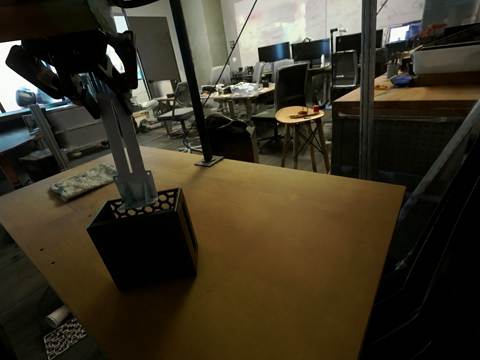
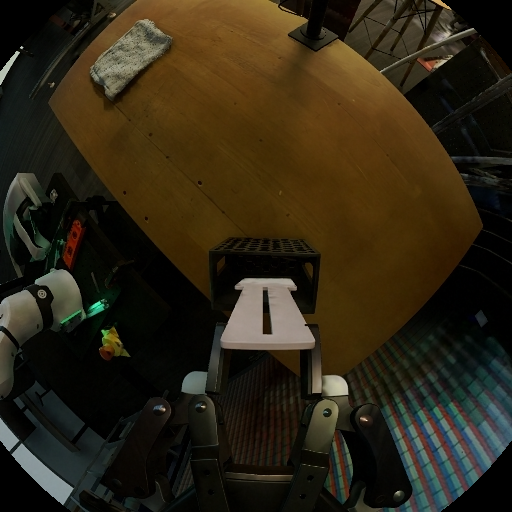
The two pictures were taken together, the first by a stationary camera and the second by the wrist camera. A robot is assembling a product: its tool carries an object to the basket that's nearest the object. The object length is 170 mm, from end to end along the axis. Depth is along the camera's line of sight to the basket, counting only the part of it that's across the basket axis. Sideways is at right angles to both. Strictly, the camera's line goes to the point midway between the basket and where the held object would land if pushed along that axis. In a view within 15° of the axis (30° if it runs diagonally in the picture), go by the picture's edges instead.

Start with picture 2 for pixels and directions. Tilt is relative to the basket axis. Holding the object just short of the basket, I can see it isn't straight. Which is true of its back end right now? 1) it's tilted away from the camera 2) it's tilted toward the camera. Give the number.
2
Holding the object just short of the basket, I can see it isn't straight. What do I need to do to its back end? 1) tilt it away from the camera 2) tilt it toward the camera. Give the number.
1
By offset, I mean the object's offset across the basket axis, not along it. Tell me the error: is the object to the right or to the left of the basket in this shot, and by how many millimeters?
To the right, 5.9 millimeters
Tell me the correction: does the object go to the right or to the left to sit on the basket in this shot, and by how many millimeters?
To the left, 5.9 millimeters
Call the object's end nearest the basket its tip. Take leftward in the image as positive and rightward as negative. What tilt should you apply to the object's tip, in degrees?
-2°
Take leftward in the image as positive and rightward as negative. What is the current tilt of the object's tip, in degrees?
2°
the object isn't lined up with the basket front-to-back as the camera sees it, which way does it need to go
forward, toward the camera
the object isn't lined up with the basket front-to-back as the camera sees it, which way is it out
back, away from the camera
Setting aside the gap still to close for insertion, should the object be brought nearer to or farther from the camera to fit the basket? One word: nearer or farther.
nearer
